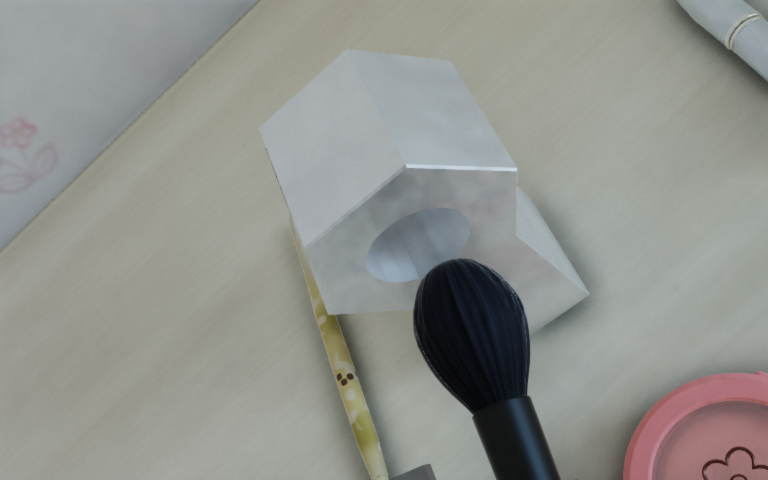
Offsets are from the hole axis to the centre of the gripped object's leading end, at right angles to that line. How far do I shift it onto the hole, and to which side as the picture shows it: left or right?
4 mm to the left
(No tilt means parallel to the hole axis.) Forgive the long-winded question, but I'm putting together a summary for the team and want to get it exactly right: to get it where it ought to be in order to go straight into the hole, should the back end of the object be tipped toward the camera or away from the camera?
Toward
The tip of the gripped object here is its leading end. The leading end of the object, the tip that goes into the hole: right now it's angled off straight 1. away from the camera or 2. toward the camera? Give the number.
2
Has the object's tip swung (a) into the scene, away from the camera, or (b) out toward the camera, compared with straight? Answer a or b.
b
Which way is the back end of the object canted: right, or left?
It's canted left.
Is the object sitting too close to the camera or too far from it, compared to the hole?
Too far
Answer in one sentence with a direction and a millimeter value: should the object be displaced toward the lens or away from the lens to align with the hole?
It should be displaced 6 mm toward the lens.
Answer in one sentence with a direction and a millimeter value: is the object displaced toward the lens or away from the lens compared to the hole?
It is displaced 6 mm away from the lens.
